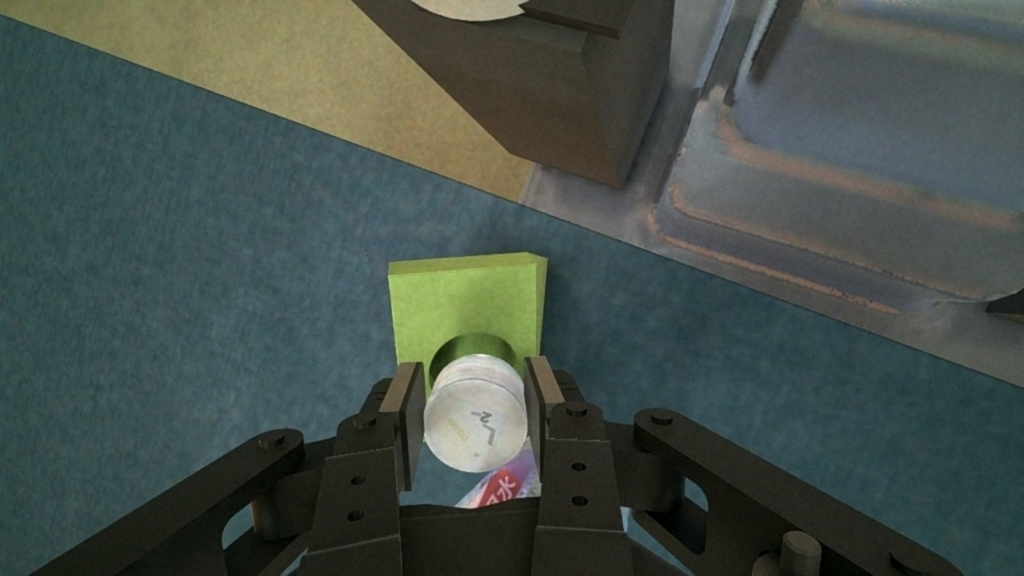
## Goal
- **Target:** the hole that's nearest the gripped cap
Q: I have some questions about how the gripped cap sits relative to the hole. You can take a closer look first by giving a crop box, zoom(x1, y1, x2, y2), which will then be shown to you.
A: zoom(380, 280, 560, 460)
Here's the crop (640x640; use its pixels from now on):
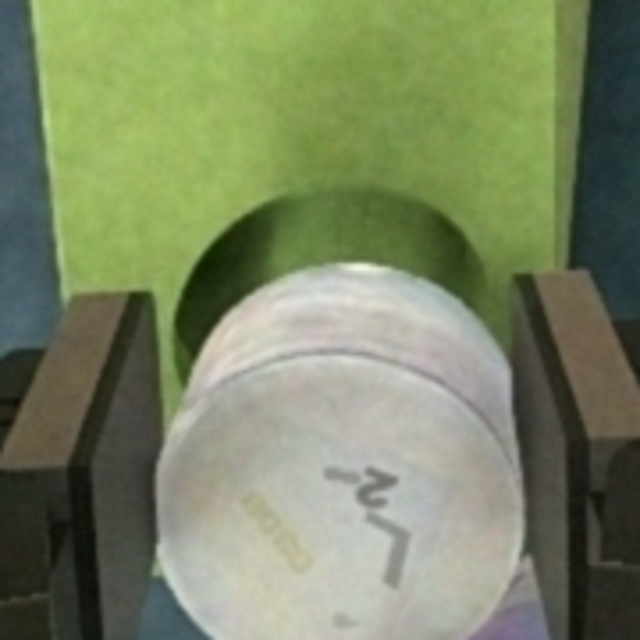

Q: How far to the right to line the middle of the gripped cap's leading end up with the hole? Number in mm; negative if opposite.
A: 0.6

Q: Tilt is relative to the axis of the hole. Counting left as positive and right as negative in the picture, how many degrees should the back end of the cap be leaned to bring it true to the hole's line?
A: -11.1°

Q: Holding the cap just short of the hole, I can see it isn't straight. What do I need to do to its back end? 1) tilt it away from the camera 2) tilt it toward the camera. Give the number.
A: 1

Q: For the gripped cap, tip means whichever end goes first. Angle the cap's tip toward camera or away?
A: toward

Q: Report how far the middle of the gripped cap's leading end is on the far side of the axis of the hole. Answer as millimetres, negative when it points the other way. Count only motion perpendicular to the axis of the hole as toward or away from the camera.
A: 1.7

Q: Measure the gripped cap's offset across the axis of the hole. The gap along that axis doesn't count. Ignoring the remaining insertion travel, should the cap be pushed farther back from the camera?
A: No.
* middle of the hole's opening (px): (335, 330)
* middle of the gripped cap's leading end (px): (353, 413)
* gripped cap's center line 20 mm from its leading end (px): (338, 518)
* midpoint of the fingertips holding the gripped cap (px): (336, 410)
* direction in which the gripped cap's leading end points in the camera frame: [0.00, -0.24, 0.97]
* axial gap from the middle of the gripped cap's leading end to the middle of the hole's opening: 13.5 mm
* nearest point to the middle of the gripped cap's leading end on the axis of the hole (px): (355, 397)
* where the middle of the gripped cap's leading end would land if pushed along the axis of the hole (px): (334, 345)
